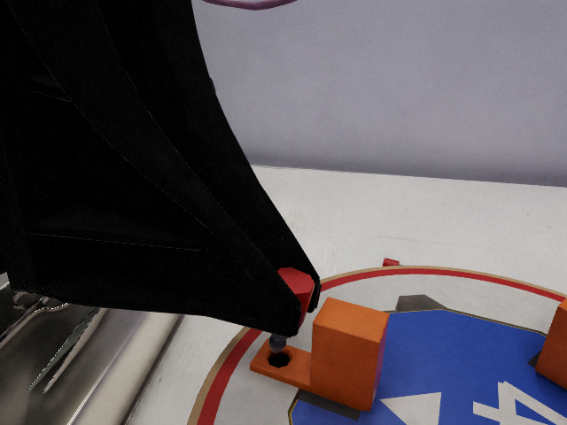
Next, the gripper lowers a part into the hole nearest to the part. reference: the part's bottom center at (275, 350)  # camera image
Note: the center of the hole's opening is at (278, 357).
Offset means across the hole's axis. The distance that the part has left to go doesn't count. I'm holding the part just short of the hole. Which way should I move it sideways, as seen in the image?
Right.

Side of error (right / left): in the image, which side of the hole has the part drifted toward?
Left

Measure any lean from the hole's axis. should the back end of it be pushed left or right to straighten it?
left

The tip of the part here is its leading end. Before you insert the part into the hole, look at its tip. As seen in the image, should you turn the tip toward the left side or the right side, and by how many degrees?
The right side, 11 degrees

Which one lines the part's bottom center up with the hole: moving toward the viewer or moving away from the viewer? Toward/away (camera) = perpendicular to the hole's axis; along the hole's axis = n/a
Away

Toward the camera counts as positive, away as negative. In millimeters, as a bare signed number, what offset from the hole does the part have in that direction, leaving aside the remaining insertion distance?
1.8

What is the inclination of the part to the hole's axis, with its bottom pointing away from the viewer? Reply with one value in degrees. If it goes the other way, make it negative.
+5

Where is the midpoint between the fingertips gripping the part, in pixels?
(308, 282)

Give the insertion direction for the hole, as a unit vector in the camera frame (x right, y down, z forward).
[-0.01, 0.90, 0.43]

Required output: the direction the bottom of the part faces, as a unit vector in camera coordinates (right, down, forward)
[-0.19, 0.85, 0.50]

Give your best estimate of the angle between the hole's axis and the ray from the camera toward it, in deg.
45°

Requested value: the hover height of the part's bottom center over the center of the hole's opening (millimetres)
4.8 mm

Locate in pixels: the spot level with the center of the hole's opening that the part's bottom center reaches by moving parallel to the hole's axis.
(275, 361)

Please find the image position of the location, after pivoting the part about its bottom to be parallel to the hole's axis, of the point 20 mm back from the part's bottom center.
(275, 302)
